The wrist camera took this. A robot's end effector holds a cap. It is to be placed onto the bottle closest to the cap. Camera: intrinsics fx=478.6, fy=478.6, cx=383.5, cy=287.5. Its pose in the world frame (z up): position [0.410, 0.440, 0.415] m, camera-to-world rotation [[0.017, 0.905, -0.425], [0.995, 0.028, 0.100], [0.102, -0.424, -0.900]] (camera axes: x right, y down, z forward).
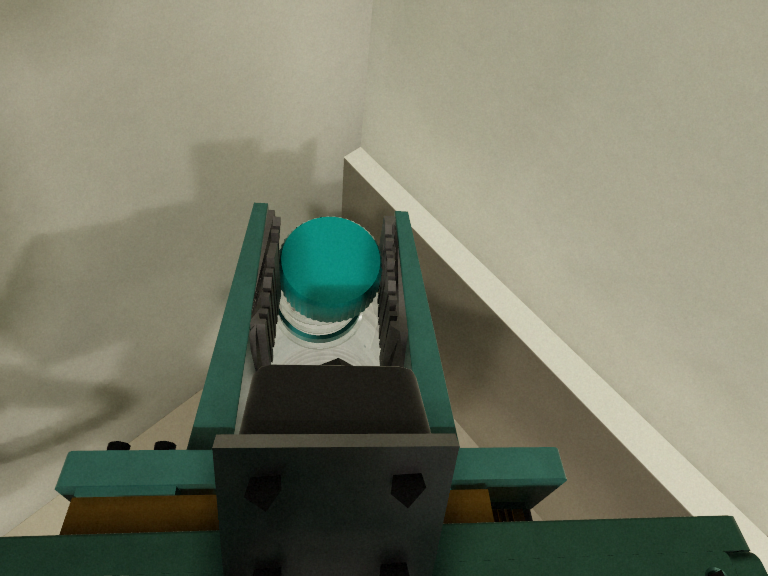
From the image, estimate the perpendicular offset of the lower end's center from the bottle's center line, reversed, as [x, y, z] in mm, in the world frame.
[0.2, -3.6, 0.0]
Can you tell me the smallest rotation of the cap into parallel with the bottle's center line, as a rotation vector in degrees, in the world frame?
[2, -1, 0]
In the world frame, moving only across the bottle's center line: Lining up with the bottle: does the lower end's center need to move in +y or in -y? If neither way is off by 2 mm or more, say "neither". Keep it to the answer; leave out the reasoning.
-y
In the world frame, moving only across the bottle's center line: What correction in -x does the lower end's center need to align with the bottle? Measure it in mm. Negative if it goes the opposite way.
-0.2
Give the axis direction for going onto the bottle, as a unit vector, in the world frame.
[0.00, 0.00, -1.00]
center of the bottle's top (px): [319, 284]
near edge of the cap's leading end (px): [331, 323]
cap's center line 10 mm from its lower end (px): [331, 261]
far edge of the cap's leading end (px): [329, 232]
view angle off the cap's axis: 26°
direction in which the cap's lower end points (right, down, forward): [-0.13, 0.41, 0.90]
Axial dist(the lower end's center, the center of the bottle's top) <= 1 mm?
no
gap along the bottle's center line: 6.4 mm
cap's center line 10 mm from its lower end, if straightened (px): [330, 261]
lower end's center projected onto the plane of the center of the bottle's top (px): [330, 284]
